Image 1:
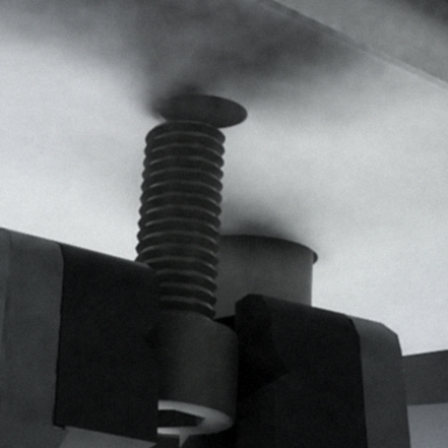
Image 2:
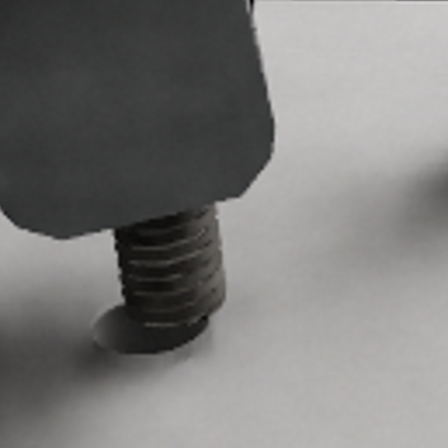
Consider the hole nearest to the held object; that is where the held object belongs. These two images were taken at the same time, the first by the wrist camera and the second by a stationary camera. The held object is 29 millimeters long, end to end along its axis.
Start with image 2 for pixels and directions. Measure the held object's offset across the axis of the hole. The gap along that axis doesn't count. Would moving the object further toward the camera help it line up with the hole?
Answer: No

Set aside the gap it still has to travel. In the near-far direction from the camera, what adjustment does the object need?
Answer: Move it farther from the camera.

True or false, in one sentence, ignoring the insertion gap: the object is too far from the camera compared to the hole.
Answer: False, it is not too far from the camera.

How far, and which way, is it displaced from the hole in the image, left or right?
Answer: 2.1 mm right

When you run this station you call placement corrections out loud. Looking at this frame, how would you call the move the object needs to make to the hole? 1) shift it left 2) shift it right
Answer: 1

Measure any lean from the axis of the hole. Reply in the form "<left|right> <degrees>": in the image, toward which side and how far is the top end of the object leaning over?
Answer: left 3

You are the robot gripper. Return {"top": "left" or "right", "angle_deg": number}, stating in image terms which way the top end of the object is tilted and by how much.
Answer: {"top": "left", "angle_deg": 3}

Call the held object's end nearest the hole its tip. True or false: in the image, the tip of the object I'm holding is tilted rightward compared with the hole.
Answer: True
